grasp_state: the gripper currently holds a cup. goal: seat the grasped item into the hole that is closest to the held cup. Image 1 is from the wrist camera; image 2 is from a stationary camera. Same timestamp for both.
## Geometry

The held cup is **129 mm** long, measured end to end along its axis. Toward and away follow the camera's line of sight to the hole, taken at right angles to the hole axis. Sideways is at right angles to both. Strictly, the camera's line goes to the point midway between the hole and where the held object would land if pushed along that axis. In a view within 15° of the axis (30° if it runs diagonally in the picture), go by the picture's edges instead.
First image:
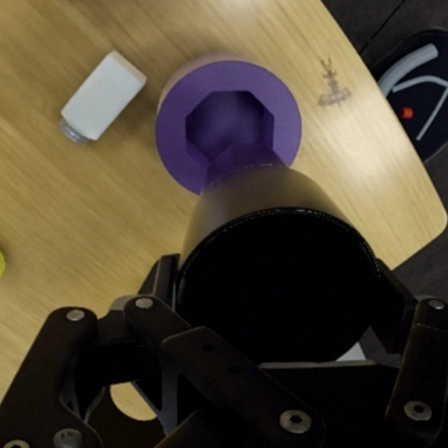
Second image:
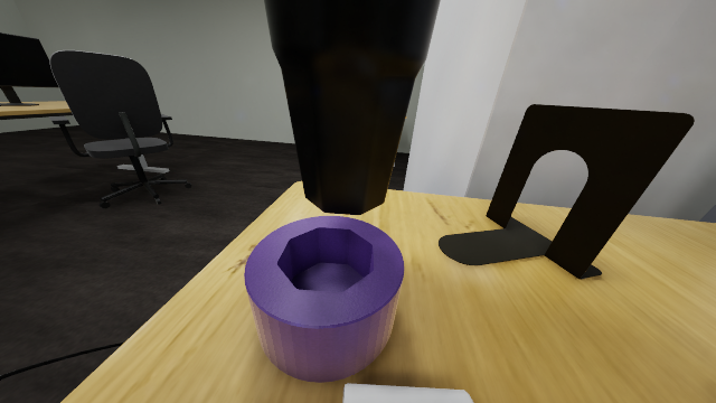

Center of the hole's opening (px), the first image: (230, 134)

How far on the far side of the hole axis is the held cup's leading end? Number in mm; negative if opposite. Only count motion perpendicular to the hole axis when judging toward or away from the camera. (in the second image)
18
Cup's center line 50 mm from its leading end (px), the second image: (348, 113)
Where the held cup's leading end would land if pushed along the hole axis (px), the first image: (239, 161)

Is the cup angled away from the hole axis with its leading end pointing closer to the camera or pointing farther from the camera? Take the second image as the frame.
Farther
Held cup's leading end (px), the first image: (248, 181)
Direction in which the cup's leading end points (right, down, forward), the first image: [0.02, -0.45, 0.89]
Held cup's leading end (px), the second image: (346, 193)
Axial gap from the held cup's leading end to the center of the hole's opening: 37 mm
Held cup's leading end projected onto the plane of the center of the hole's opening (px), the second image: (344, 237)
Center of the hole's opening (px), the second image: (328, 253)
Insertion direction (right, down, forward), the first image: [-0.05, -0.51, 0.86]
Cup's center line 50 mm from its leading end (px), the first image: (257, 214)
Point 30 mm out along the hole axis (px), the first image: (236, 148)
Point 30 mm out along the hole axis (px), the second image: (328, 215)

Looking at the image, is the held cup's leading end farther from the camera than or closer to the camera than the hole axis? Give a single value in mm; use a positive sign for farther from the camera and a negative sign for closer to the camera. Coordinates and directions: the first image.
21

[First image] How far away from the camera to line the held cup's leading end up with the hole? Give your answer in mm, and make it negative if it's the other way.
-21
